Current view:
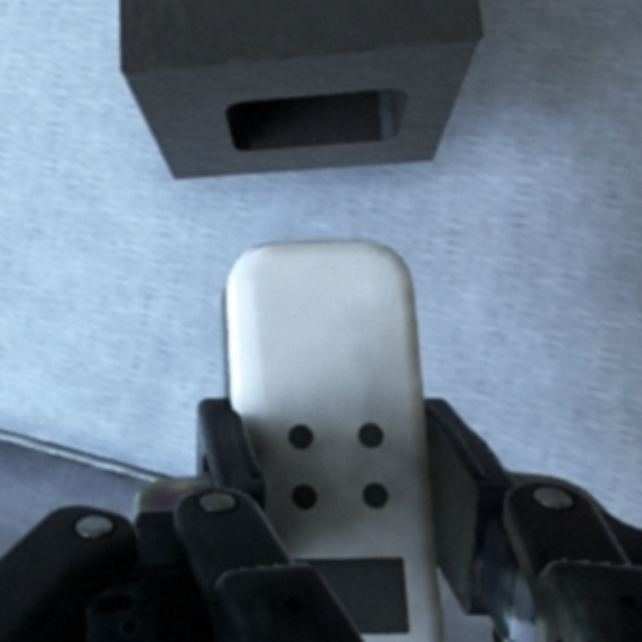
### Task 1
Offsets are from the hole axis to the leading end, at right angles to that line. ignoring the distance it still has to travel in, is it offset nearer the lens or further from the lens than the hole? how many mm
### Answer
nearer the lens, 1.6 mm
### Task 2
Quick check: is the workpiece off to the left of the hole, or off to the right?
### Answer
It's off to the left.
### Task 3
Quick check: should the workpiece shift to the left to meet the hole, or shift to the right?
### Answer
It should shift to the right.
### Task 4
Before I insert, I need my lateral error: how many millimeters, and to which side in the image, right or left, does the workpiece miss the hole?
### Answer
2.8 mm, left
